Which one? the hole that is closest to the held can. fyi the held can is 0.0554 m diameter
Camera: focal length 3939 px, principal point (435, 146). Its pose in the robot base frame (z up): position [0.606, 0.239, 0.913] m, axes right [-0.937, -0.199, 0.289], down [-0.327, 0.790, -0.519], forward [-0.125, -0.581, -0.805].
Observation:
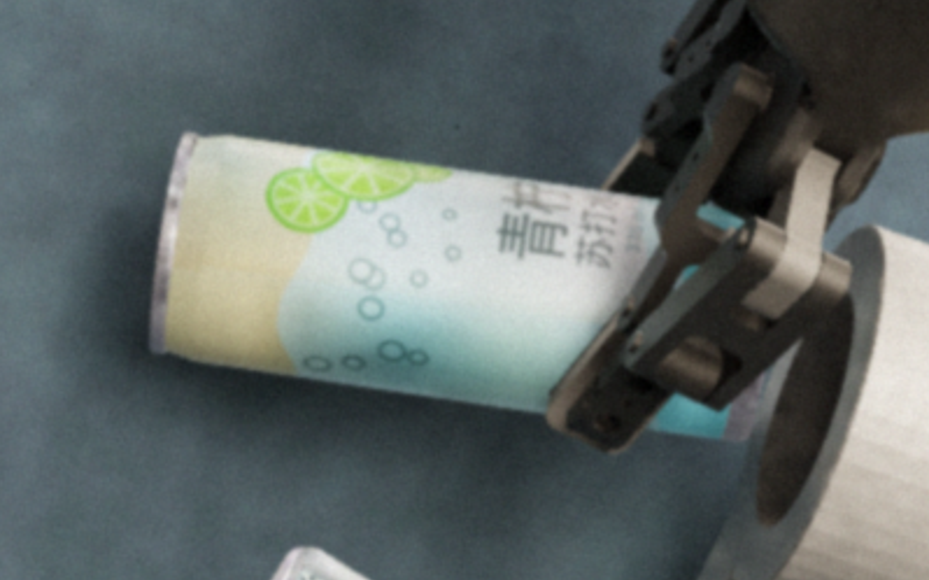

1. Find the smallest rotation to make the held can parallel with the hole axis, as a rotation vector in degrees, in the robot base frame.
[0, -13, -4]

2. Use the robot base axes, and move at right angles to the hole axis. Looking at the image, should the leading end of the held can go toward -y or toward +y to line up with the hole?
+y

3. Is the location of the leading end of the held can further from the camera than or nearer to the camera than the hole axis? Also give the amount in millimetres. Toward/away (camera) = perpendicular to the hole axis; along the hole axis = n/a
Can't tell exactly from this view: probably between 20 mm further and 30 mm further. I'd look again from closer, or from another side.

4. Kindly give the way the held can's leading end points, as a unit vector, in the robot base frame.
[-0.97, -0.07, 0.22]

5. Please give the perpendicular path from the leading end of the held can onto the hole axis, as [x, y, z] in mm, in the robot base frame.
[0.0, 27.9, 15.2]

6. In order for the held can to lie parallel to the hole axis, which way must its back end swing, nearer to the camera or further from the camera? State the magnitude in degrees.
Nearer, 8 degrees

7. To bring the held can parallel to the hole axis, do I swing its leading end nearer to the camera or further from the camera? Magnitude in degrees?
Further, 8 degrees
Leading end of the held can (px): (763, 330)
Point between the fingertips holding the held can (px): (598, 333)
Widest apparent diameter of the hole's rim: 250 px
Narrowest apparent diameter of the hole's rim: 59 px
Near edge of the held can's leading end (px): (771, 335)
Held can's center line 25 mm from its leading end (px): (661, 315)
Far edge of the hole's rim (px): (777, 398)
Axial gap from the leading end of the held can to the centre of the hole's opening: 9 mm
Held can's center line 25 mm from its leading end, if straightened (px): (667, 297)
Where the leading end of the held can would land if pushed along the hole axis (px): (798, 342)
